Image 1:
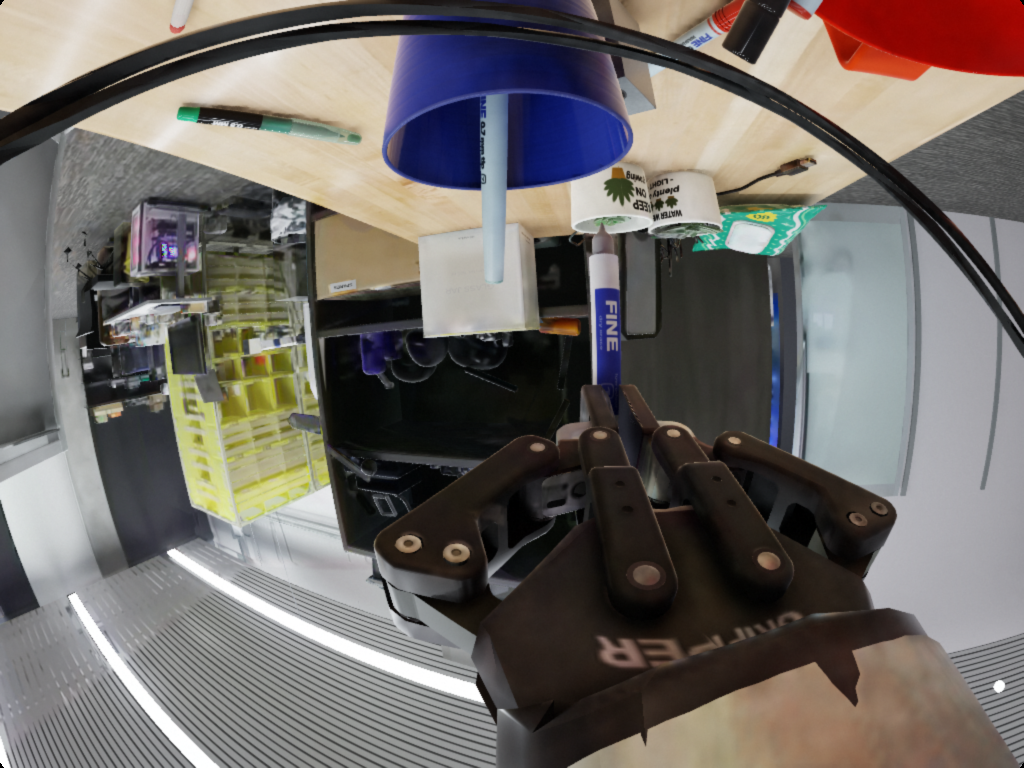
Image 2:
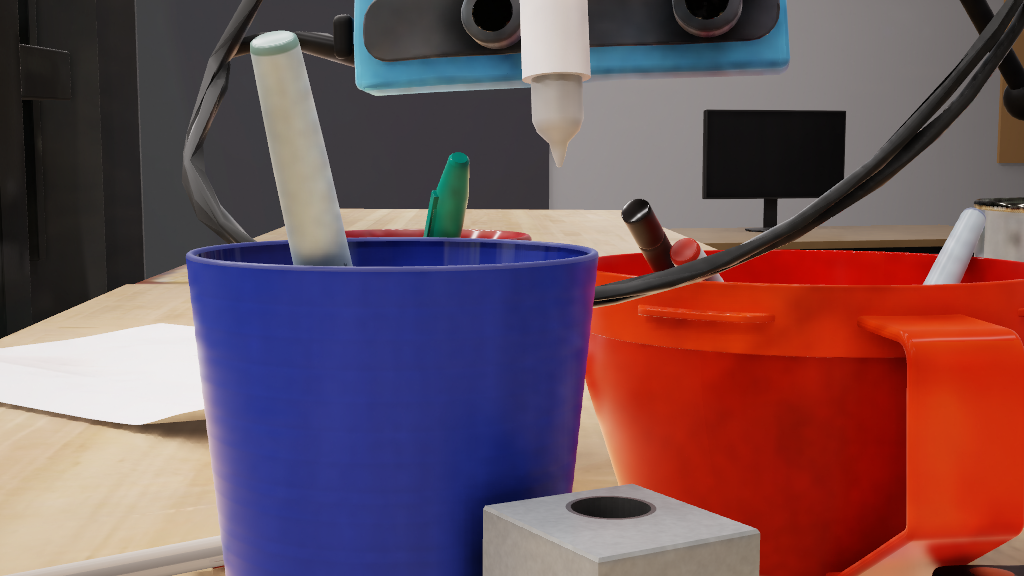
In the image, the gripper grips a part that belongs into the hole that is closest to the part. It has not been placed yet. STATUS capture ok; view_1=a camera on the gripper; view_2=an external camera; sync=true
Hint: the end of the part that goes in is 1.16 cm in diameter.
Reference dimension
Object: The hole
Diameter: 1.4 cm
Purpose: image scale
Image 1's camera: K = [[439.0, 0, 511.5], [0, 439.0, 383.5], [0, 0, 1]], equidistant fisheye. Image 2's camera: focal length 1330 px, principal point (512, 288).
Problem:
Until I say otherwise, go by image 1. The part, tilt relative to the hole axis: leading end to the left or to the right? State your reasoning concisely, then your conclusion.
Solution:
Leading end at (601, 222)
50 mm back along its center line: (606, 345)
If it were straight, that would be at (610, 345)
The difference has a component of 3.7 px to the left
At about 2.52 px/mm, that's 3.7 / 2.52 = 1.5 mm
Its back end leans asin(1.5 / 50) = 2° that way, so its leading end points to the right
Answer: right
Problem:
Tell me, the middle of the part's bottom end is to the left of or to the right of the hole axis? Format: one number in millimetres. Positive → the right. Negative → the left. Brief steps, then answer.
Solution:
Leading end at (601, 222), hole at (608, 96)
Gap along the axis ≈ 58.9 mm
Pushed straight in, it lands at (587, 97)
Its miss has a component of 21.7 px to the left
Scale that way ≈ 2.3 px/mm
Offset = 21.7 / 2.3 = 9.4 mm
Answer: -9.4
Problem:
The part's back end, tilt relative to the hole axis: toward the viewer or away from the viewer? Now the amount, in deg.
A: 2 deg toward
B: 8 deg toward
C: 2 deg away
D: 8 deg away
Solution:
B
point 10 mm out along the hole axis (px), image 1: (611, 115)
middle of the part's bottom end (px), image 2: (559, 166)
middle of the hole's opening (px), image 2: (610, 507)
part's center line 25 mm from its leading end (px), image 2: (553, 20)
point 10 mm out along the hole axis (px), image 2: (611, 450)
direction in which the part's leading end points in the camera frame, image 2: [0.04, 1.00, -0.03]
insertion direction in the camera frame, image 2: [-0.01, 0.99, 0.10]
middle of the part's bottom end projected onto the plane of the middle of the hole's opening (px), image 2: (556, 507)
